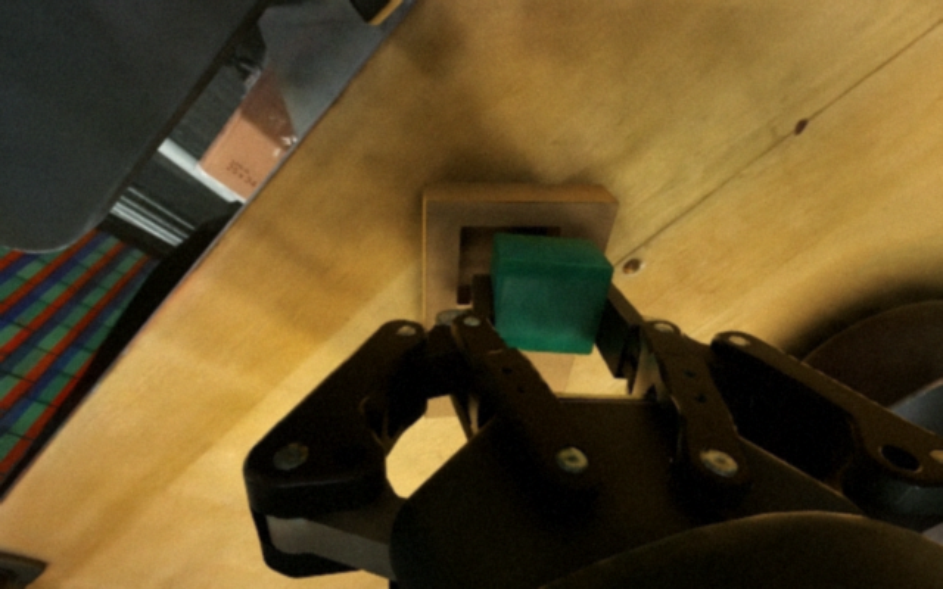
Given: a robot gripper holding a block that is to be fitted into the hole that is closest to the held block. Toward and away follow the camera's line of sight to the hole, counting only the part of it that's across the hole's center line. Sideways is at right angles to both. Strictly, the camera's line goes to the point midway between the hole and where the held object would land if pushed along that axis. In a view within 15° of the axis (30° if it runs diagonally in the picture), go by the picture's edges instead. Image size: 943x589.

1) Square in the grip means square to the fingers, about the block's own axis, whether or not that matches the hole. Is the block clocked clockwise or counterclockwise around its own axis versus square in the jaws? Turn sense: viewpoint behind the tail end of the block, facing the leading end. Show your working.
Across its leading end, its midline runs from (488, 274) to (584, 281)
Square in the fingers, that would run from (488, 276) to (584, 279)
So it's rolled about 2° clockwise
Answer: Clockwise
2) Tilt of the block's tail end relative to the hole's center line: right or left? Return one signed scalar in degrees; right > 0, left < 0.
-2
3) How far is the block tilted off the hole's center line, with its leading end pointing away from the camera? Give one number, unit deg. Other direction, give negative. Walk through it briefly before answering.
If it were straight, the block would be seen about 38° from end-on
It's seen about 28° from end-on
Its tail end leans 38 - 28 = 10° toward the camera, so its leading end points away from the camera
Answer: 10
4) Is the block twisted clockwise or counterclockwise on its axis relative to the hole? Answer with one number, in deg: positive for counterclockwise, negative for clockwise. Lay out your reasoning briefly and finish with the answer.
Across its leading end, its midline runs from (488, 274) to (584, 281)
Matched to the hole, that would run from (488, 276) to (584, 279)
So it's rolled about 2° clockwise
Answer: -2
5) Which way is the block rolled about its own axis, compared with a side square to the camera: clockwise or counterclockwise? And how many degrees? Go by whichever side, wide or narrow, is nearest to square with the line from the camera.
27° clockwise
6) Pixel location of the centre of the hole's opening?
(506, 267)
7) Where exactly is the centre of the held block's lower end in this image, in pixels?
(536, 278)
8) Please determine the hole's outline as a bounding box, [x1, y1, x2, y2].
[456, 226, 562, 305]
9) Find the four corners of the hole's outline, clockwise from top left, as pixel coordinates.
(460, 226), (562, 226), (545, 303), (456, 305)
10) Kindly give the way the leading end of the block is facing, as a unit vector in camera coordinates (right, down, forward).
[-0.03, -0.47, 0.88]
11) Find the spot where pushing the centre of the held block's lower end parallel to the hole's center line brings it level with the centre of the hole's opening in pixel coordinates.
(530, 264)
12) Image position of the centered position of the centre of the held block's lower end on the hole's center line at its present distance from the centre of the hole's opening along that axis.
(511, 282)
